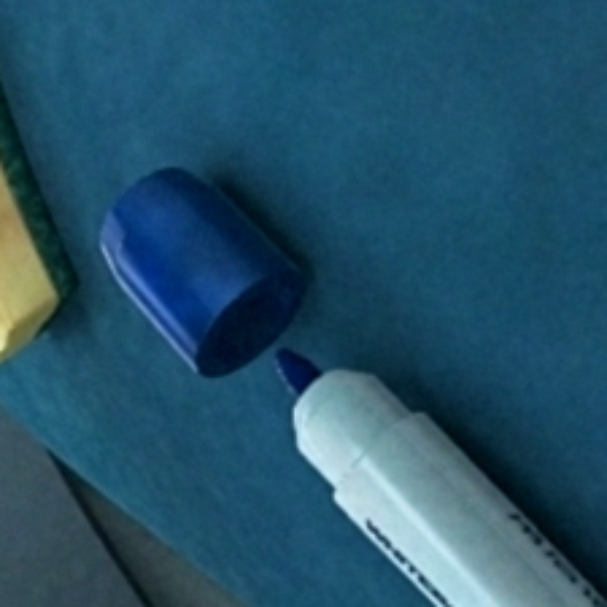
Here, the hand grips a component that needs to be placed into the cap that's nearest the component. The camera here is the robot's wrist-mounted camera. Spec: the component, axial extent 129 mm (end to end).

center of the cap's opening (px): [253, 326]
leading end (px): [280, 353]
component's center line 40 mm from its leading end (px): [486, 567]
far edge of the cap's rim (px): [266, 340]
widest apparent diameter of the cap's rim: 103 px
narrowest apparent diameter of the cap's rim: 42 px
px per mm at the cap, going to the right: 7.5
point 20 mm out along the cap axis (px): [344, 422]
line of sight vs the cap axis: 63 degrees
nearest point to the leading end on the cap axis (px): [283, 358]
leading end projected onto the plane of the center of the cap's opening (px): [249, 320]
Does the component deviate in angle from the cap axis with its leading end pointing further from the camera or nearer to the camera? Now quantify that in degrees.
further, 1 degree
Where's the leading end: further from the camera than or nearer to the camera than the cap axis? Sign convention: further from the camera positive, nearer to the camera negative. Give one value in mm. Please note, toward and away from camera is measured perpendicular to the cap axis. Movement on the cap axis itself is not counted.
-2.3
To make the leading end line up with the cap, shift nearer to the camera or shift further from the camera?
further
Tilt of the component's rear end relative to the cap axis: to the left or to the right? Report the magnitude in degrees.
0 degrees
